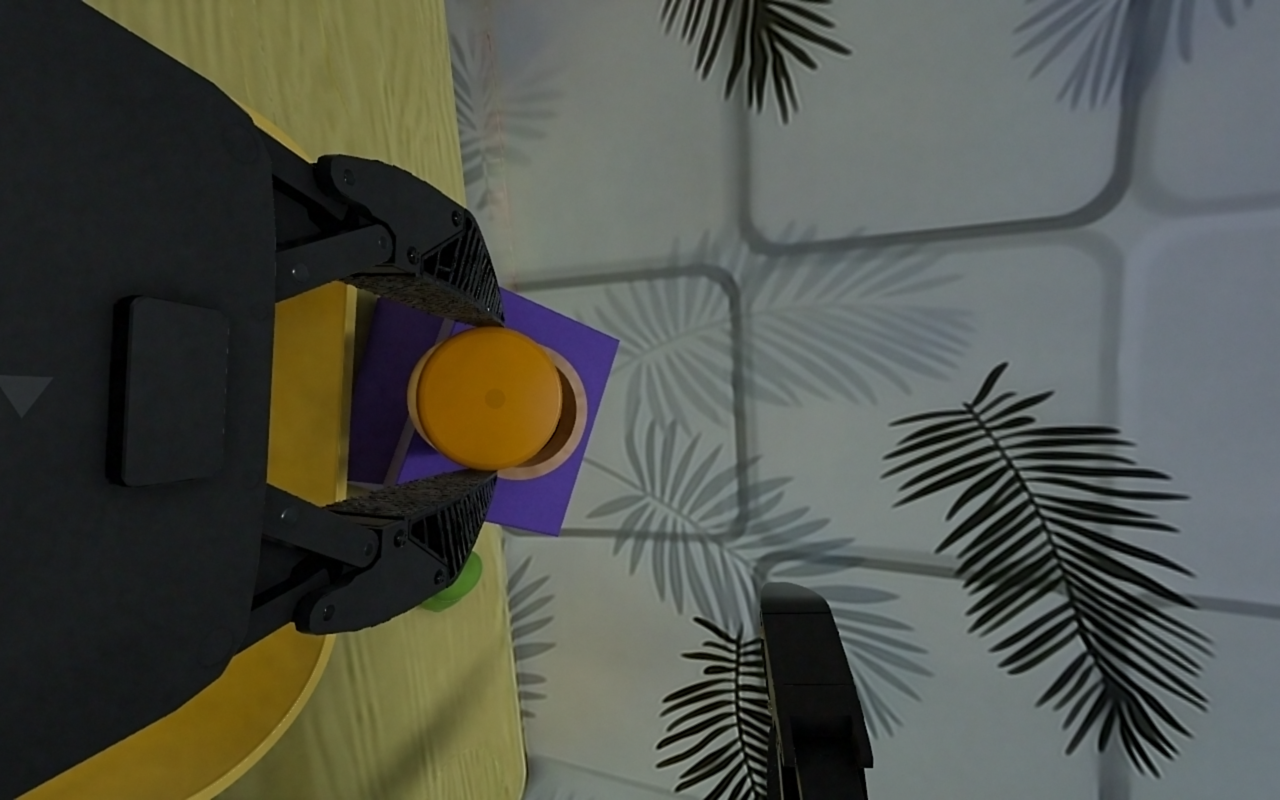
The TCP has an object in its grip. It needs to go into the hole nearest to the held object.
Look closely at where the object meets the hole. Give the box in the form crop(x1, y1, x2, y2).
crop(250, 240, 640, 630)
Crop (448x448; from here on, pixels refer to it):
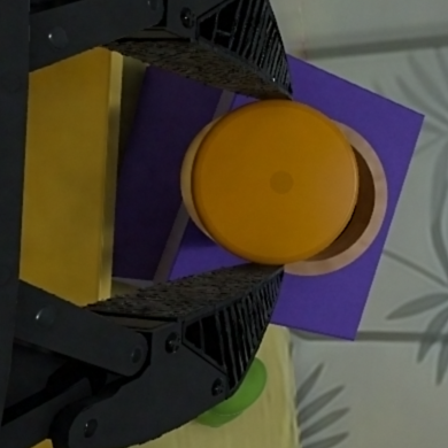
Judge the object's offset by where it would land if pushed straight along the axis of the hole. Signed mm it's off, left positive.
27.8 mm
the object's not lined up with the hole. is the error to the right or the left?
to the left
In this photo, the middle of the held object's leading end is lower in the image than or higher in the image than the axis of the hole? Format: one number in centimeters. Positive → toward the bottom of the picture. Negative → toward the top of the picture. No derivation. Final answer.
-0.76
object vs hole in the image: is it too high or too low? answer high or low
high
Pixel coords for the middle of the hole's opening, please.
(314, 196)
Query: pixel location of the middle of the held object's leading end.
(257, 180)
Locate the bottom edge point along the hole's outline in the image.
(314, 261)
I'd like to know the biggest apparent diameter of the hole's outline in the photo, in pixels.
131 px
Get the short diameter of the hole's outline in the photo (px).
127 px
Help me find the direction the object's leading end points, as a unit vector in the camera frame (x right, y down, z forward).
[-0.50, -0.02, 0.87]
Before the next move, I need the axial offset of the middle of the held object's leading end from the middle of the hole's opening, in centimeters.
1.95 cm
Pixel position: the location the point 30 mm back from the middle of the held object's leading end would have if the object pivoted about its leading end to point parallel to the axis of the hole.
(277, 181)
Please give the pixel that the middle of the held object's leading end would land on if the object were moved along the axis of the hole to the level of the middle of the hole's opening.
(247, 179)
